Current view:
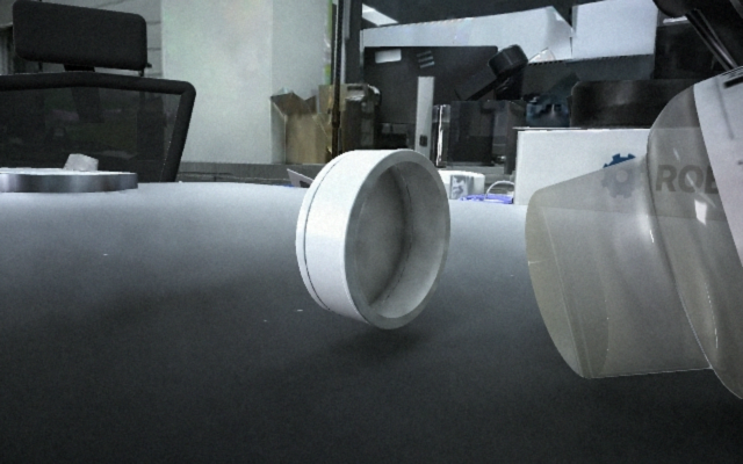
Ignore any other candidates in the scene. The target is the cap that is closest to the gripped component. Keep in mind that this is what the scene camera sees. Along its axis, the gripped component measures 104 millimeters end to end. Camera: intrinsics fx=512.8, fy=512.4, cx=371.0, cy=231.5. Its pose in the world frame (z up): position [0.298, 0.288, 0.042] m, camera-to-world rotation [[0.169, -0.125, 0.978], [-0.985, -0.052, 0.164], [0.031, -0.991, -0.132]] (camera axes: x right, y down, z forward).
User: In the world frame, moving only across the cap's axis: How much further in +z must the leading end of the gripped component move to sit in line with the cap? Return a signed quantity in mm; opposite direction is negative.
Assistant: +3.2

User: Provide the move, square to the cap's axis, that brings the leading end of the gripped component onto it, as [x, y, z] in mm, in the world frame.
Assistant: [-1.3, 0.8, 3.2]

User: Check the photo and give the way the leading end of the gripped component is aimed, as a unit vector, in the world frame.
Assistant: [0.44, 0.82, -0.36]

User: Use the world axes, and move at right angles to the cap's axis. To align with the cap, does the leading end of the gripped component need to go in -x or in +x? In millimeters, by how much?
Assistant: 1.3 mm -x

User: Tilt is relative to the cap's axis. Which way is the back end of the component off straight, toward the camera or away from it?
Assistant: Toward the camera, by 3.4°.

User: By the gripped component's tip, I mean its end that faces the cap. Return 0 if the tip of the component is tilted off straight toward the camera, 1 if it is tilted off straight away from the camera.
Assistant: 1

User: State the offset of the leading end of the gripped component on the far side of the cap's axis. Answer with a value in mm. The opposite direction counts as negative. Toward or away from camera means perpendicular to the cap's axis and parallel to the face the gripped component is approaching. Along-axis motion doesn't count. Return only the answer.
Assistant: +2.1

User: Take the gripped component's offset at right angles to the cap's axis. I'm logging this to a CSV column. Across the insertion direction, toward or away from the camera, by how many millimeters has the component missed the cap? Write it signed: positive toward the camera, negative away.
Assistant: -2.1

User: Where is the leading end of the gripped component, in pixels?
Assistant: (570, 279)

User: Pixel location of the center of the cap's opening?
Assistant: (404, 240)

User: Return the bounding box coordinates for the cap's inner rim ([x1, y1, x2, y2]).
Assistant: [353, 160, 445, 318]

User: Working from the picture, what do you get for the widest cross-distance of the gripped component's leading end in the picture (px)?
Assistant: 196

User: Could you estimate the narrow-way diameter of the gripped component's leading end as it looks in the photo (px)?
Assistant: 67

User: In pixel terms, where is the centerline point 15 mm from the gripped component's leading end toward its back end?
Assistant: (659, 260)

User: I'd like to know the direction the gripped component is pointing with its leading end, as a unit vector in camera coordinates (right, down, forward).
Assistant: [-0.74, 0.26, 0.61]

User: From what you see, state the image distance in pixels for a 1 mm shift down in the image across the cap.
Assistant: 4.5

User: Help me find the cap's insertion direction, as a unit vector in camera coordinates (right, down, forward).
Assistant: [-0.78, -0.10, 0.62]

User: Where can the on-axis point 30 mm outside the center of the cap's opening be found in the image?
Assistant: (536, 258)

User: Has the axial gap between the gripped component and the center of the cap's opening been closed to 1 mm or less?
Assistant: no

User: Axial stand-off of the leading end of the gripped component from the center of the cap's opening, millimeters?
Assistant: 35.9 mm

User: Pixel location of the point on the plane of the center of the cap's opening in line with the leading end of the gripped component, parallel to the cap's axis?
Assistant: (408, 253)
